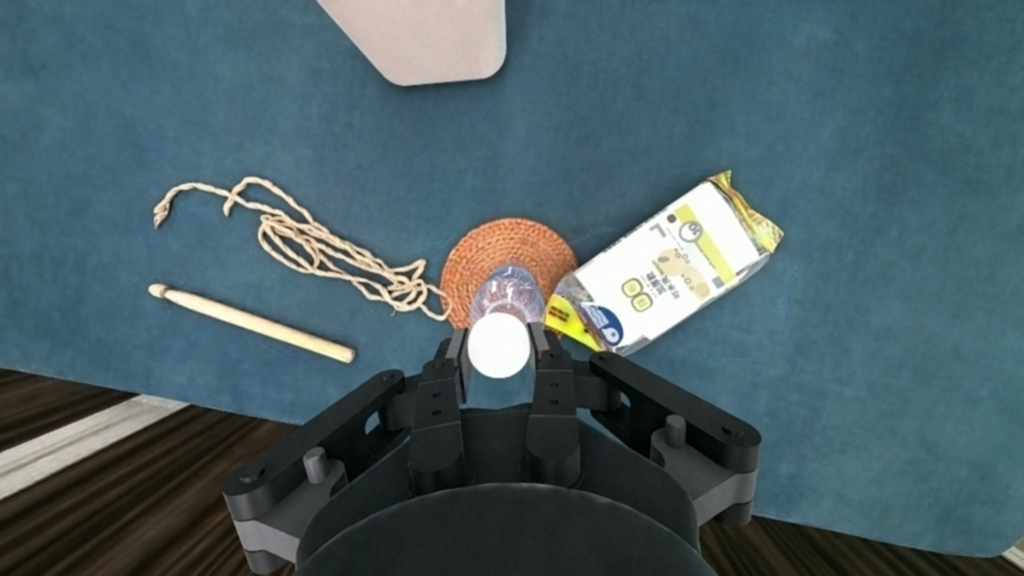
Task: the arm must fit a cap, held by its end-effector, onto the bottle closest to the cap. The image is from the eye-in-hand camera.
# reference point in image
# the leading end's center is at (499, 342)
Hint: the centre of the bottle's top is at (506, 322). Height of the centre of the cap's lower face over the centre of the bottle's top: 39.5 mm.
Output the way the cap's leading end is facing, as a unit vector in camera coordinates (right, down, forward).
[-0.03, -0.10, 0.99]
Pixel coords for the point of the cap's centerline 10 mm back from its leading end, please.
(498, 347)
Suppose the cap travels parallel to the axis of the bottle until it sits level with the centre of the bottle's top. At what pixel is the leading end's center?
(502, 323)
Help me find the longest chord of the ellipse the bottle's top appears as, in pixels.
49 px
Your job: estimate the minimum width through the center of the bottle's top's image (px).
47 px
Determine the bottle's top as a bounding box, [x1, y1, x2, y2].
[482, 299, 530, 346]
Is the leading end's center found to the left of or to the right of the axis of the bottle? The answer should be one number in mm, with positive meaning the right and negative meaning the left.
-2.7
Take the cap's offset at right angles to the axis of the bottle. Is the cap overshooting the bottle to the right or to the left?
left
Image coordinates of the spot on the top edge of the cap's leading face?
(498, 312)
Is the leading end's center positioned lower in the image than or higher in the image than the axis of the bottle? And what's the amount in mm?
Lower, 0.7 mm
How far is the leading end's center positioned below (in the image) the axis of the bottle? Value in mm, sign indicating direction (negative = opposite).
+0.7
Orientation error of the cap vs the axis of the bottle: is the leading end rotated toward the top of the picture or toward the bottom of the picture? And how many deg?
Down, 2°
